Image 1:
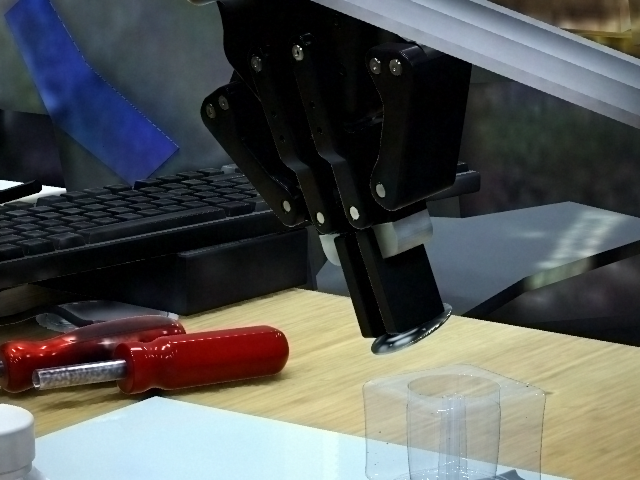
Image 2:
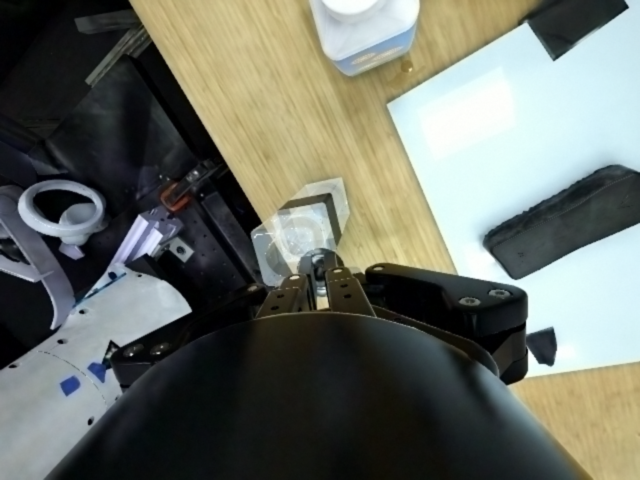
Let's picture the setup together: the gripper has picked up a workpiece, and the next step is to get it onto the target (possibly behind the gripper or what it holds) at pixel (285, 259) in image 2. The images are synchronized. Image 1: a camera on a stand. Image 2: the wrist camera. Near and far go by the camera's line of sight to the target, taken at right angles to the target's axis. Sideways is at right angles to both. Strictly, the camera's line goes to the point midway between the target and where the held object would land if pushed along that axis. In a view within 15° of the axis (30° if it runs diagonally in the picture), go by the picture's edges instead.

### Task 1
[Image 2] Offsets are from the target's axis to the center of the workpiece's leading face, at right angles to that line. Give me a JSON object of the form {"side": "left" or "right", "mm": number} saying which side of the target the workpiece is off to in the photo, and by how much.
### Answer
{"side": "right", "mm": 25}
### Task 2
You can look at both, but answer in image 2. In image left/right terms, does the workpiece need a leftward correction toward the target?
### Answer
Yes
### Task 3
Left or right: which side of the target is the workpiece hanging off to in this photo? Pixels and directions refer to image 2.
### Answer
right
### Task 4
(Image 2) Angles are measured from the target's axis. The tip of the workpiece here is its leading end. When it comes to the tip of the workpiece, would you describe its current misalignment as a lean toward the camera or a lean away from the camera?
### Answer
Away
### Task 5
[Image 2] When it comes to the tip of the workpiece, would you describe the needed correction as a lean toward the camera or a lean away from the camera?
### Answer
Toward
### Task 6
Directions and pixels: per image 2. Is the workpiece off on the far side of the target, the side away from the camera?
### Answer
No
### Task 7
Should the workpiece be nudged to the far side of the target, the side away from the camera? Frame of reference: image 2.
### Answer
Yes
